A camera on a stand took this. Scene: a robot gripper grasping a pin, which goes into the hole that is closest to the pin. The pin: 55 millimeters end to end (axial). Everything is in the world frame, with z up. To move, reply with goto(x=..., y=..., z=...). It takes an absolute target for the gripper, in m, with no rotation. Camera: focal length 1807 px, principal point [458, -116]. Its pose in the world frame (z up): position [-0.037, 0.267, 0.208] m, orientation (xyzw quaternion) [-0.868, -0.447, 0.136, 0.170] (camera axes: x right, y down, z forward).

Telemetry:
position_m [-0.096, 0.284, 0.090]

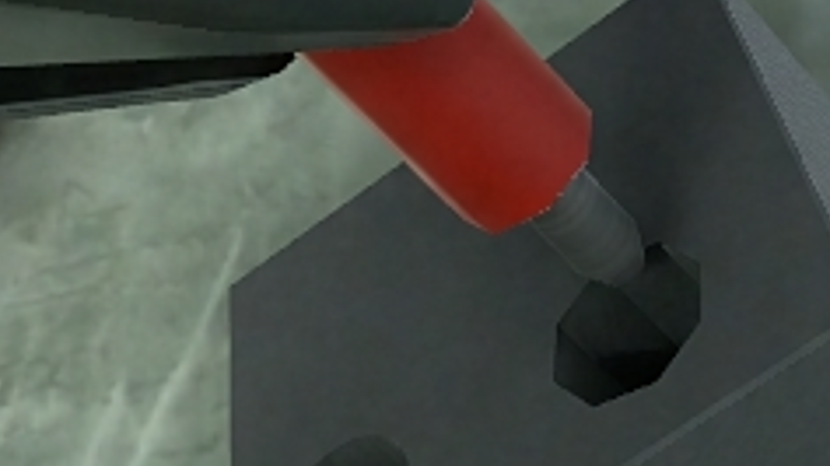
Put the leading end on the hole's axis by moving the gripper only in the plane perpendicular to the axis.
goto(x=-0.094, y=0.281, z=0.091)
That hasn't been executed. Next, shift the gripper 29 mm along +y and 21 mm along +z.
goto(x=-0.096, y=0.313, z=0.111)
